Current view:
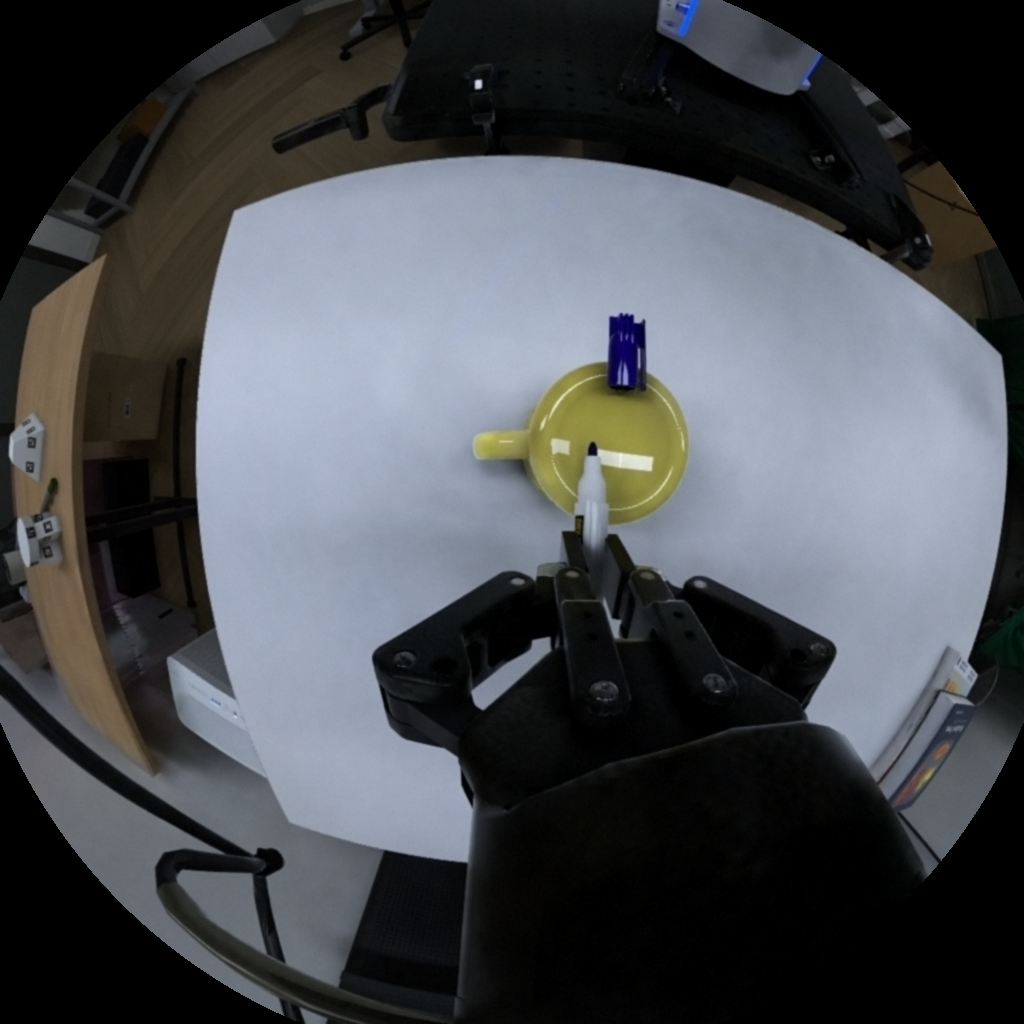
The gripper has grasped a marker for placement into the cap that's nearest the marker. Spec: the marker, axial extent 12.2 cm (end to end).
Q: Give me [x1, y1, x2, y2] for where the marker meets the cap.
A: [510, 360, 670, 520]
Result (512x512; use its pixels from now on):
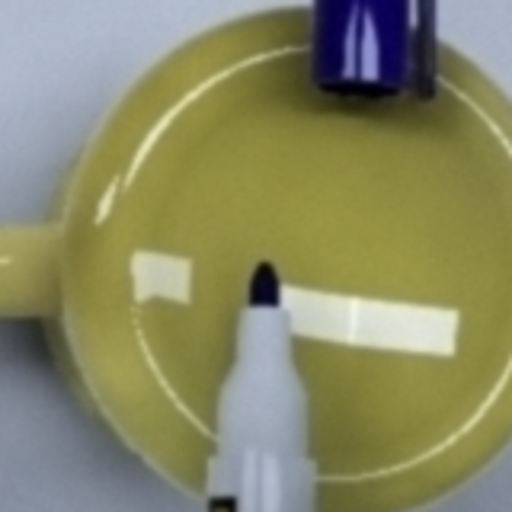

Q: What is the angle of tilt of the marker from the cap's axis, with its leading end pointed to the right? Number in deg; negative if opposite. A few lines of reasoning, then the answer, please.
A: Leading end at [265, 260]
30 mm back along its center line: [261, 470]
If it were straight, that would be at [249, 468]
The difference has a component of 13.5 px to the right
At about 7.01 px/mm, that's 13.5 / 7.01 = 1.9 mm
Its tail end leans asin(1.9 / 30) = 4° that way, so its leading end points to the left
Answer: -4

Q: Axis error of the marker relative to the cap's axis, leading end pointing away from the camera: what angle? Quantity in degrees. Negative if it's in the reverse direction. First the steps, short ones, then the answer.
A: If it were straight, the marker would be seen about 88° from end-on
It's seen about 75° from end-on
Its tail end leans 88 - 75 = 13° nearer to the camera, so its leading end points further from the camera
Answer: 13
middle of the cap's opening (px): [359, 89]
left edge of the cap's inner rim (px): [316, 86]
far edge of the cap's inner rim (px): [357, 96]
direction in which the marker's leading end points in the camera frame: [0.04, -1.00, 0.06]
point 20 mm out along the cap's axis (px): [353, 216]
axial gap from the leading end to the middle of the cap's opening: 28.5 mm
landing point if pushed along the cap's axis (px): [275, 64]
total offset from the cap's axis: 19.9 mm
